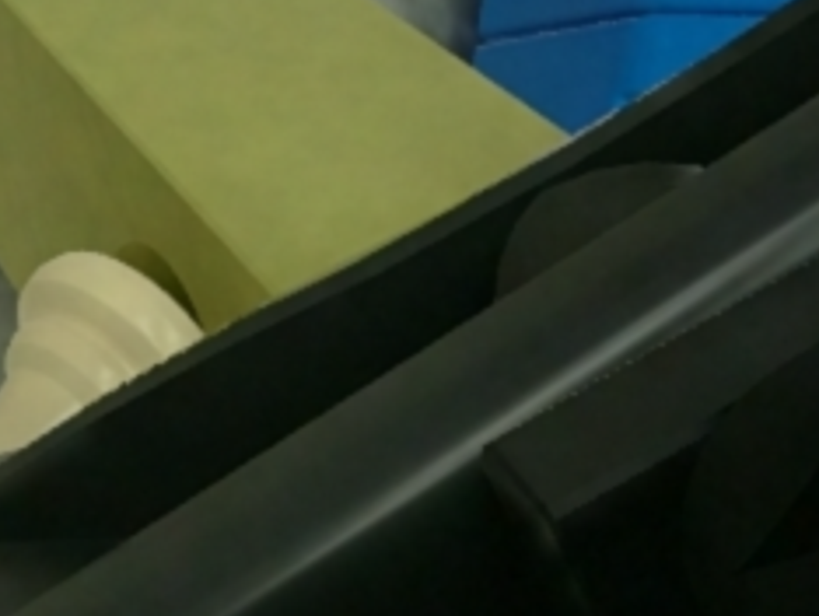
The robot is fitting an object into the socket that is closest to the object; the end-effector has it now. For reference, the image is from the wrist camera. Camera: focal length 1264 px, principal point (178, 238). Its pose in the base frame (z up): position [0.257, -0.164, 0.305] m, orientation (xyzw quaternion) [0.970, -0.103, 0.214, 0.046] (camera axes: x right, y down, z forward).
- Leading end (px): (140, 353)
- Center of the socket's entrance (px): (160, 367)
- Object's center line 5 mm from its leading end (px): (105, 385)
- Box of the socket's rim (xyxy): [107, 242, 224, 493]
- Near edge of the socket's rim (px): (211, 353)
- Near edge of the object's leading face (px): (202, 326)
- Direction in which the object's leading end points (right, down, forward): [0.64, -0.56, 0.52]
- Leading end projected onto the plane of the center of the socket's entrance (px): (199, 336)
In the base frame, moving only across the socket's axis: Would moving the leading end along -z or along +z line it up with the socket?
-z
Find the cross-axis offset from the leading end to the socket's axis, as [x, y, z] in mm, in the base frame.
[0.0, -4.8, -11.3]
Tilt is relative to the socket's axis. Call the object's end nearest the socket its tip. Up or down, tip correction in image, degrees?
Down 24°
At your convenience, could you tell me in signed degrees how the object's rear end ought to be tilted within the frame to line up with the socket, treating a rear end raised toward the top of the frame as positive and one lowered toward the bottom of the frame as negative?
+24°
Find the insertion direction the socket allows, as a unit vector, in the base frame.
[1.00, 0.00, 0.00]
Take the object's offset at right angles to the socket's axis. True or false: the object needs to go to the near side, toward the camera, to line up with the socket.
False
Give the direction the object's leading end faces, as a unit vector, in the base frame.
[0.90, 0.36, -0.23]
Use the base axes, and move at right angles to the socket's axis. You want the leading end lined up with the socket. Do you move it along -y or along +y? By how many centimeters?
-y, 0.48 cm
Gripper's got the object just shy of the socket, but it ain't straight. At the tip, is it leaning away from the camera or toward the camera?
Away
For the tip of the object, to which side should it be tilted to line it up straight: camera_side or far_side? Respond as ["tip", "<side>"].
["tip", "camera_side"]
